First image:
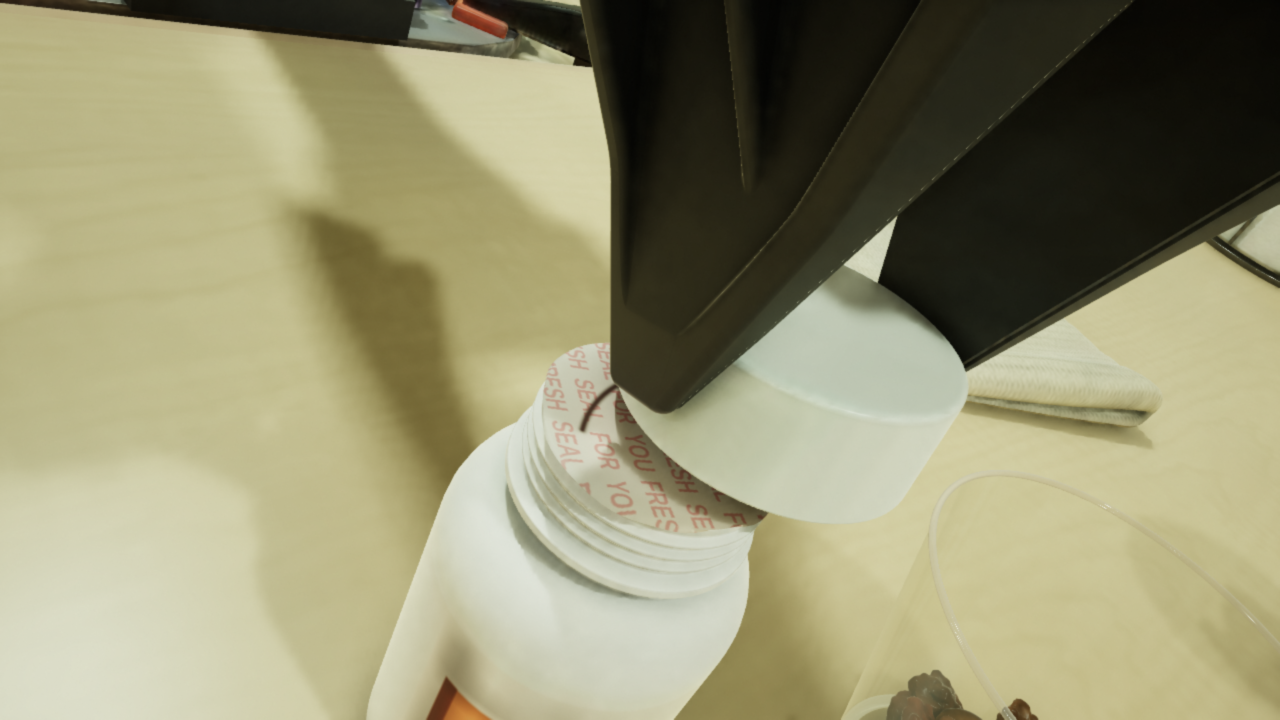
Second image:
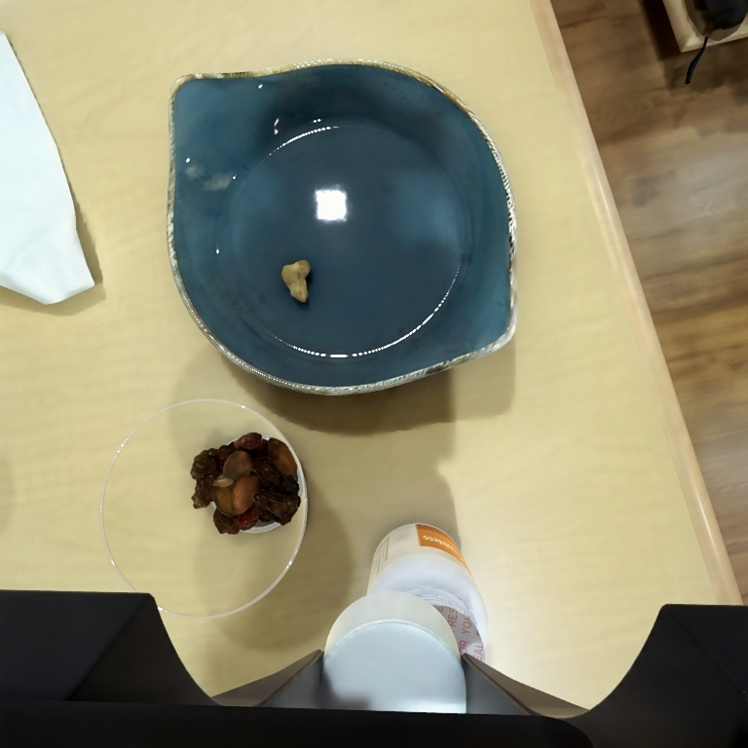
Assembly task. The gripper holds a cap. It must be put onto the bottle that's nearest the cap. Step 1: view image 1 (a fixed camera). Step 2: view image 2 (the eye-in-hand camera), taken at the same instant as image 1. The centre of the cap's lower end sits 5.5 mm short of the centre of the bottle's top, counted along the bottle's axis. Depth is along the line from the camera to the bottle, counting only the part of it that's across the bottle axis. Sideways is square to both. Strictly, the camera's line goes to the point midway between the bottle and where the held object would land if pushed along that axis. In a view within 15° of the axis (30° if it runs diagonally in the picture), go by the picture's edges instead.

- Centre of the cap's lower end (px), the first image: (764, 409)
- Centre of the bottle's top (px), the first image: (668, 429)
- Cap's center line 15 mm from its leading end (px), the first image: (807, 323)
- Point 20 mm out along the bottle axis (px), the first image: (730, 319)
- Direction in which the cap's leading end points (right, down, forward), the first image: [-0.31, 0.80, 0.52]
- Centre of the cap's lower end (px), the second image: (391, 658)
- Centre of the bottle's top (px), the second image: (429, 657)
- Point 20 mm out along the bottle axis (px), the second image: (434, 696)
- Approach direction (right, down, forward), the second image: [0.06, 0.11, 0.99]
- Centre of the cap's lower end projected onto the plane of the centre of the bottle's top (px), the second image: (391, 648)
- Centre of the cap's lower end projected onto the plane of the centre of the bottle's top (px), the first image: (746, 436)

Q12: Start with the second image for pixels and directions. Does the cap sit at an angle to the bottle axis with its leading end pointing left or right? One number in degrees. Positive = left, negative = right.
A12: 1

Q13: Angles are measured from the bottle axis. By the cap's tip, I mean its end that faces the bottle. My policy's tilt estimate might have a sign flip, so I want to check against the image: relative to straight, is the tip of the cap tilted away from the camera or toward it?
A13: The tip is tilted toward the camera.

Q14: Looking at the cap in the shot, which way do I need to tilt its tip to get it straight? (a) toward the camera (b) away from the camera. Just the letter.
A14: b

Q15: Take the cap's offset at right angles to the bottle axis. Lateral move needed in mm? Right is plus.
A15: 12.7 mm

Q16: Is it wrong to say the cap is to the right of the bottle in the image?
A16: Yes

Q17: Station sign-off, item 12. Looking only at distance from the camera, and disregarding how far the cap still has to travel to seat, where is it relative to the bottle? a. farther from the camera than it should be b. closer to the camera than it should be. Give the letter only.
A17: b
